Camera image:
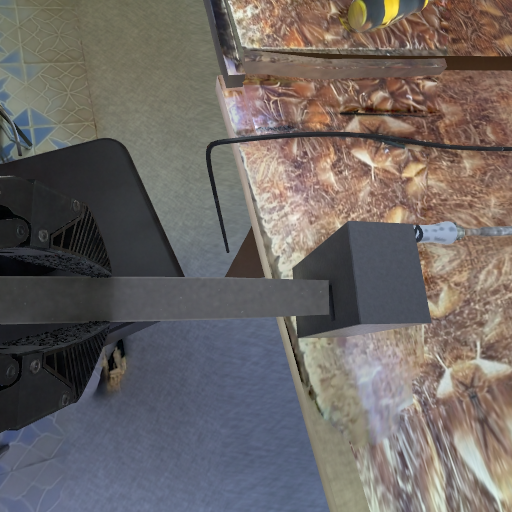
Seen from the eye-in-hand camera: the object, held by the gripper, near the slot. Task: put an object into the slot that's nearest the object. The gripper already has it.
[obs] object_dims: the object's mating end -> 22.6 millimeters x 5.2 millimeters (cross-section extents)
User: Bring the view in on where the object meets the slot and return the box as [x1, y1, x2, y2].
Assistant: [200, 230, 390, 420]
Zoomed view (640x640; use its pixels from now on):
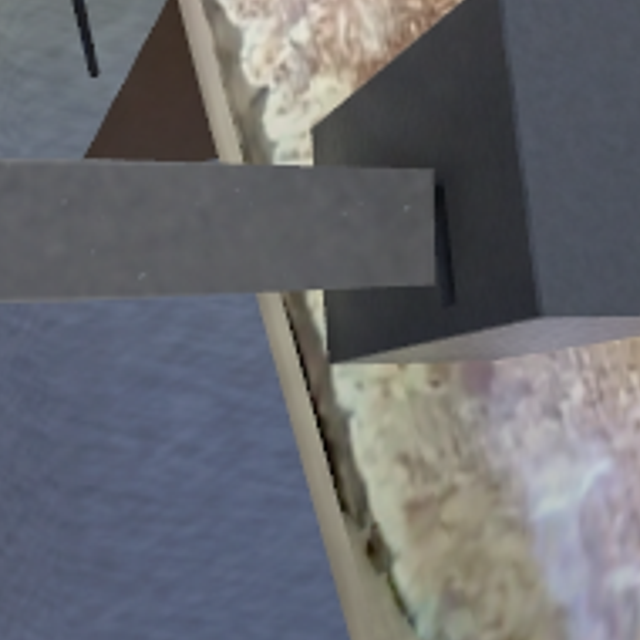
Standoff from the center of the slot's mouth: 3.1 mm
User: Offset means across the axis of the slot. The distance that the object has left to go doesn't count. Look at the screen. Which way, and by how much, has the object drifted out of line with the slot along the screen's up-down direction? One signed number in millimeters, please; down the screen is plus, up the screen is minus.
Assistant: -3.3 mm
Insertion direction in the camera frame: [0.98, 0.02, 0.21]
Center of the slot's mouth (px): [442, 243]
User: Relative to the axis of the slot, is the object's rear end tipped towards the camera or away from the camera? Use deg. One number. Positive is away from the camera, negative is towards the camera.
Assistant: 0.3
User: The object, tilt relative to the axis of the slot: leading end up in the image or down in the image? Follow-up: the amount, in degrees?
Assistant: Up, 0.5°
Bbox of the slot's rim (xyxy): [429, 178, 456, 308]
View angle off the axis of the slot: 65.4°
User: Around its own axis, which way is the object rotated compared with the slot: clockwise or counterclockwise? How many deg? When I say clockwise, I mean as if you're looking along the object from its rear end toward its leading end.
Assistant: Clockwise, 11.6°
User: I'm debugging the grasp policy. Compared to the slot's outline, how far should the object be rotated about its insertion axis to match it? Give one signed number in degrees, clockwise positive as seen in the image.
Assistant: -11.6°
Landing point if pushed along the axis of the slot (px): [443, 226]
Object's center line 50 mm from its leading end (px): [170, 229]
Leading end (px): [428, 226]
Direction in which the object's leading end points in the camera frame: [0.98, 0.01, 0.21]
